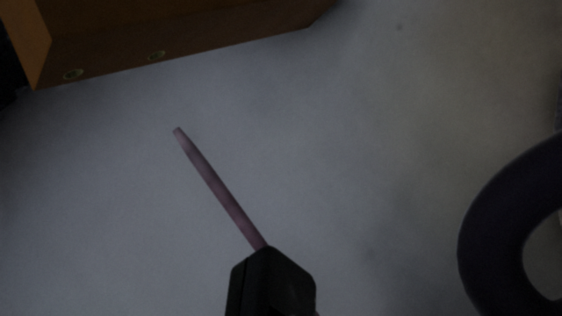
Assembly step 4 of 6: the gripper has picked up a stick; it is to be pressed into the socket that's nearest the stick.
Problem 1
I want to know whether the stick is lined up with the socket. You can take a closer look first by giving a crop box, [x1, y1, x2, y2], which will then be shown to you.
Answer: [30, 0, 290, 260]
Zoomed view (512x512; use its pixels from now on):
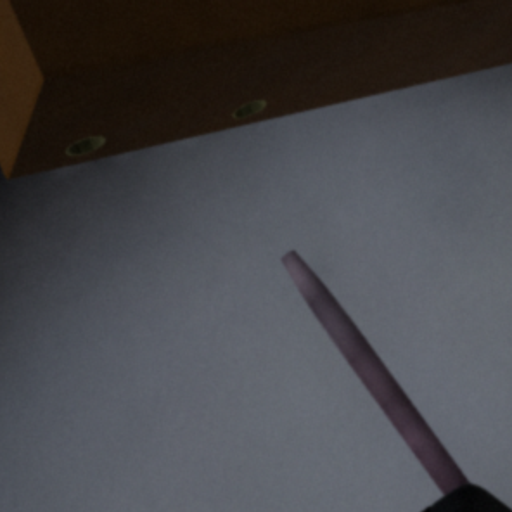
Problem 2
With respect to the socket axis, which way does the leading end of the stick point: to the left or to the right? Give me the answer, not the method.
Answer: left
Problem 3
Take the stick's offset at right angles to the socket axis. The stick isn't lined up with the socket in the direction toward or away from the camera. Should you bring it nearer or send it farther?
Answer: Nearer
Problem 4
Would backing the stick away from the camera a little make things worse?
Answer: Yes
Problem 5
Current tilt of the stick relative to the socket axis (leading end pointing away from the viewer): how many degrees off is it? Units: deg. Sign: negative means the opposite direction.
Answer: -1
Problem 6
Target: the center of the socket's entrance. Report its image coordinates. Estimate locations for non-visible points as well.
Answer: (249, 109)
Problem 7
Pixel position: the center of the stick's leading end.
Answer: (287, 254)
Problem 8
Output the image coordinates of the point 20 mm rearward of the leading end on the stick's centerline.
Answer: (363, 360)
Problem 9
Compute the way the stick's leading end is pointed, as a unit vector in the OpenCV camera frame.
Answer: [-0.59, -0.81, 0.04]
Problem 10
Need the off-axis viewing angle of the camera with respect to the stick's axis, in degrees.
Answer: 79°
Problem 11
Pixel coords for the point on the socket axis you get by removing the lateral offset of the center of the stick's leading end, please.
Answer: (309, 239)
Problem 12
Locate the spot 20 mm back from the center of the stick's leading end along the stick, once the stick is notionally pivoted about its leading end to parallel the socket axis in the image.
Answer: (341, 373)
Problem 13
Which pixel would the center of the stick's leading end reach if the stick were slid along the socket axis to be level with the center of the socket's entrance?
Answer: (229, 127)
